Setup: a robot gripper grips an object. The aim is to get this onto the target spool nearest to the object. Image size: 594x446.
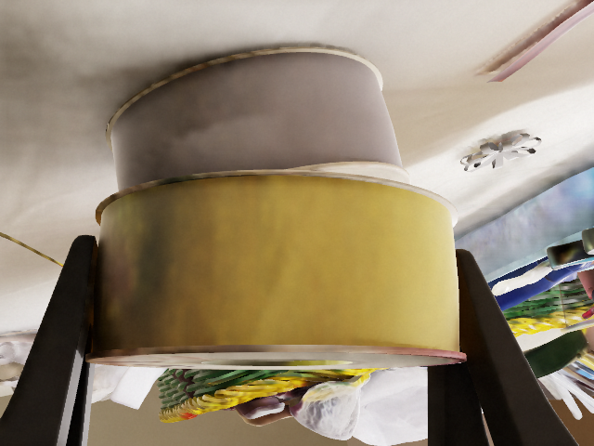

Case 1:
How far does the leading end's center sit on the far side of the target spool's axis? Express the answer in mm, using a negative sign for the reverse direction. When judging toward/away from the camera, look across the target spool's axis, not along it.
-30.1

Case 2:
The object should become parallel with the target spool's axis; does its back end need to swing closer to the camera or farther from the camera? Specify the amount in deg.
farther, 1°

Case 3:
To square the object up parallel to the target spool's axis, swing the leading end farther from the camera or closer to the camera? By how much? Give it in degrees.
closer, 1°

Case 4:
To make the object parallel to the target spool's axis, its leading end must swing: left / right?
left

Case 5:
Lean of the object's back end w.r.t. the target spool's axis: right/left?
left

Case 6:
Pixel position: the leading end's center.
(277, 224)

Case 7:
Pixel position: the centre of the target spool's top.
(270, 219)

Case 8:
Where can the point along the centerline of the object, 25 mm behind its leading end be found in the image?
(277, 354)

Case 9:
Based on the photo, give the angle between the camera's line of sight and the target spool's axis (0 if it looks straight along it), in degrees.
77°

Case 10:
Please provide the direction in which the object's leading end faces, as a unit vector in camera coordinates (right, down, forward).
[0.00, -0.97, 0.24]

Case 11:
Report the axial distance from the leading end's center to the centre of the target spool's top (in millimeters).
8.4 mm

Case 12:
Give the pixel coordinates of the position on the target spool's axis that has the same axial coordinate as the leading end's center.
(278, 253)

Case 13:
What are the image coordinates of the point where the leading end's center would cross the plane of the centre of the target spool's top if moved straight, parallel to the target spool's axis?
(268, 184)

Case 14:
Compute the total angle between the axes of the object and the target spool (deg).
13°
